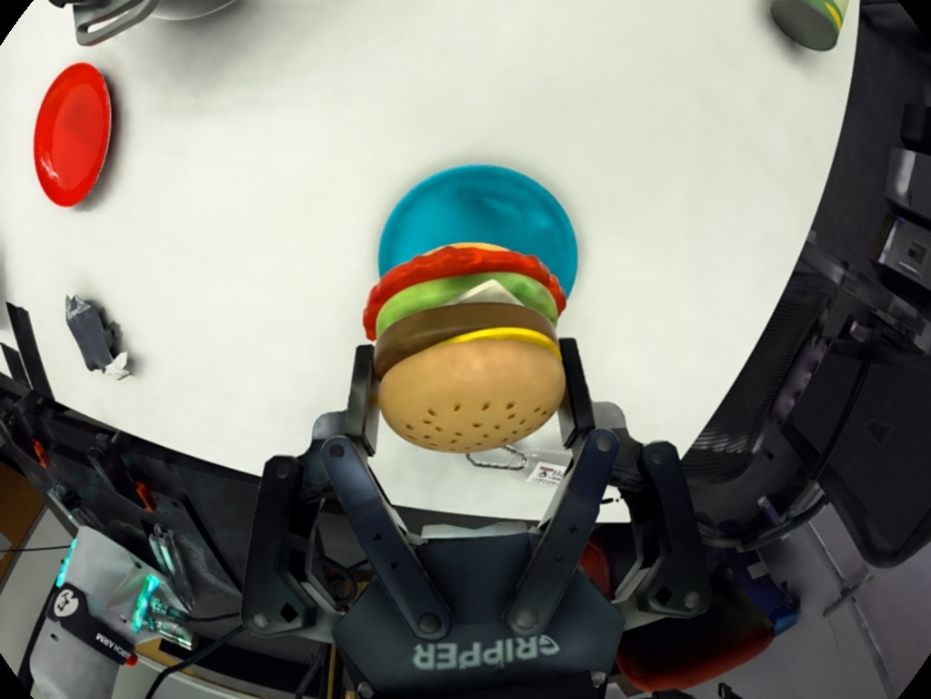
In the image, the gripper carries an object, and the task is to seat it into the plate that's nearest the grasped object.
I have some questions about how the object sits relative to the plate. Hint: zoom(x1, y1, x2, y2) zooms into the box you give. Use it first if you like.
zoom(280, 90, 670, 480)
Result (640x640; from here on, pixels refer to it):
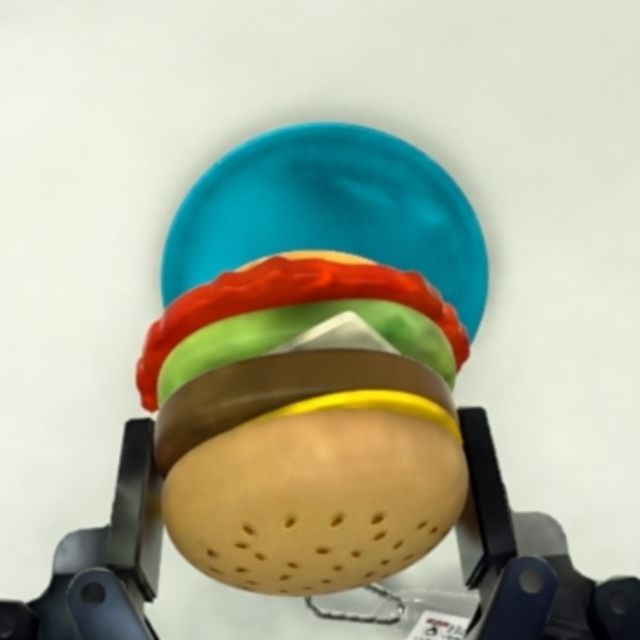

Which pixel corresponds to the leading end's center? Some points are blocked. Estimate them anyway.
(298, 331)

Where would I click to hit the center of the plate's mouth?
(325, 289)

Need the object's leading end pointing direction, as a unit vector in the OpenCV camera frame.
[-0.12, -0.87, 0.48]

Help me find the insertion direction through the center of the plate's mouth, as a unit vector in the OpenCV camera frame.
[-0.05, -0.51, 0.86]

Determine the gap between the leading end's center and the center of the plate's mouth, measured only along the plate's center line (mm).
29.7 mm

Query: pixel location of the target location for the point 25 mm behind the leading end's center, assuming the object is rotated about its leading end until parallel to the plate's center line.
(302, 374)

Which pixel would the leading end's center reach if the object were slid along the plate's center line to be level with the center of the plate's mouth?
(294, 294)

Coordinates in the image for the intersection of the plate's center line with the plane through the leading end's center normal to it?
(335, 326)

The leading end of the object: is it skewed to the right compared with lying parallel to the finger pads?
No

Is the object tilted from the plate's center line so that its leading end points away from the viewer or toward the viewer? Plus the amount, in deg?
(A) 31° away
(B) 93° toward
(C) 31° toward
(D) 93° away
C

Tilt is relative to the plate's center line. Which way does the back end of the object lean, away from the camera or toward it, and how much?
Away from the camera, 31 degrees.

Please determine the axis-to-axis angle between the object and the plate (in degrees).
31°
